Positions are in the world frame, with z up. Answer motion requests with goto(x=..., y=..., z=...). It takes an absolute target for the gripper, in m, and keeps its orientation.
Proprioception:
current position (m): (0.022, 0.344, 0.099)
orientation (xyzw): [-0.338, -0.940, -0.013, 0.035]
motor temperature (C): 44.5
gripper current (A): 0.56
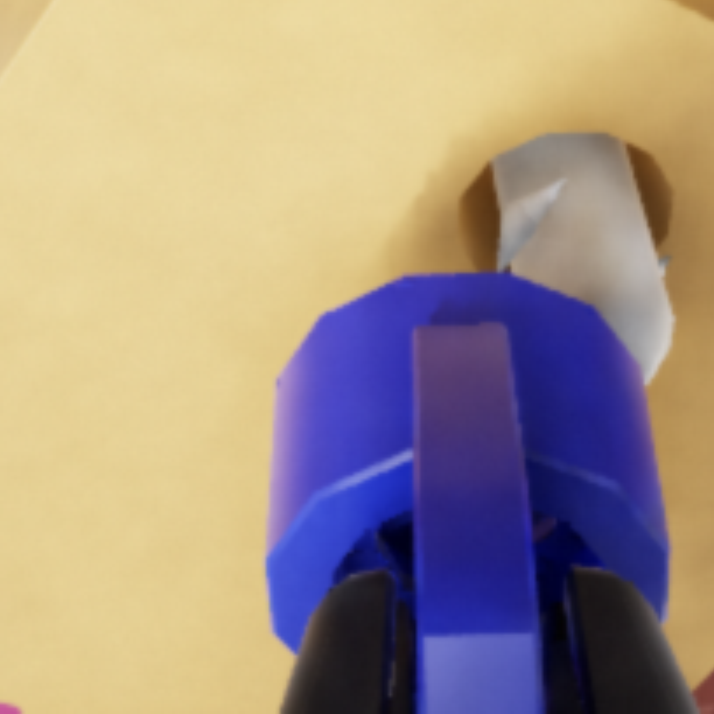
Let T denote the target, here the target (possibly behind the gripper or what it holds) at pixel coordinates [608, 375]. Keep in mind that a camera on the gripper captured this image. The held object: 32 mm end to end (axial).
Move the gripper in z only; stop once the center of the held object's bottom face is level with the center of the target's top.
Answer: goto(x=0.022, y=0.344, z=0.097)
